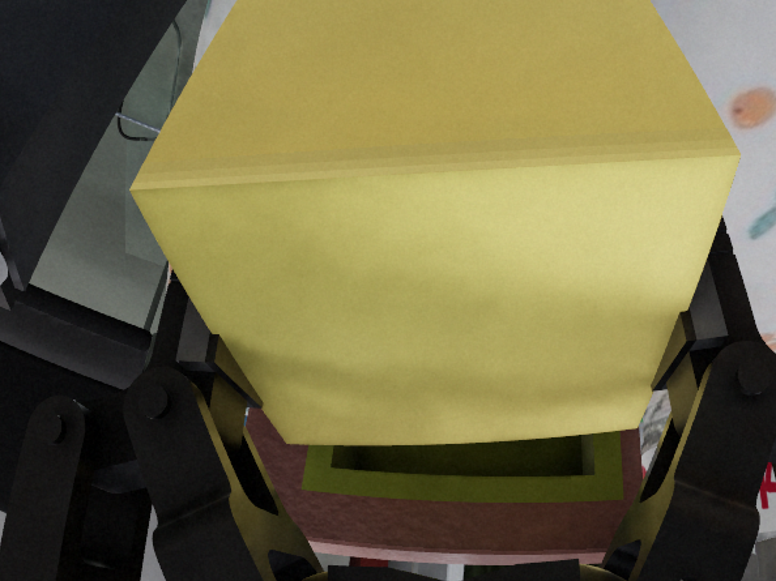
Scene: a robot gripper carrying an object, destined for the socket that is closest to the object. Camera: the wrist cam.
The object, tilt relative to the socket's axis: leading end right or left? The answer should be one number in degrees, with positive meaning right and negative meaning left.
-1
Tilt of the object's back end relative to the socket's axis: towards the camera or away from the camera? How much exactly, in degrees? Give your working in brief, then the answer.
If it were straight, the object would be seen about 30° from end-on
It's seen about 36° from end-on
Its back end leans 36 - 30 = 6° away from the camera, so its leading end points towards the camera
=> away, 6°
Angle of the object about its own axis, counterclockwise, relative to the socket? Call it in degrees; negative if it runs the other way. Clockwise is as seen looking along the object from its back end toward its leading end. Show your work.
Across its leading end, its midline runs from (307, 310) to (608, 293)
Matched to the socket, that would run from (309, 300) to (610, 302)
So it's rolled about 4° counterclockwise
=> 4
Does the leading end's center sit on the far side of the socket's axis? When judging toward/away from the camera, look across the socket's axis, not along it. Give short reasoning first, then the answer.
Leading end at (456, 304), socket at (466, 359)
Gap along the axis ≈ 51.6 mm
Pushed straight in, it lands at (468, 387)
Its miss has a component of 27.5 px towards the camera
Scale that way ≈ 2.98 px/mm
Offset = 27.5 / 2.98 = 9.2 mm
=> no
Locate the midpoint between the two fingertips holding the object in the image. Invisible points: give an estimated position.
(446, 194)
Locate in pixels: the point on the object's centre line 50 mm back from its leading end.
(437, 129)
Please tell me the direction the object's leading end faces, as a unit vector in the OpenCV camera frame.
[0.07, 0.74, 0.66]
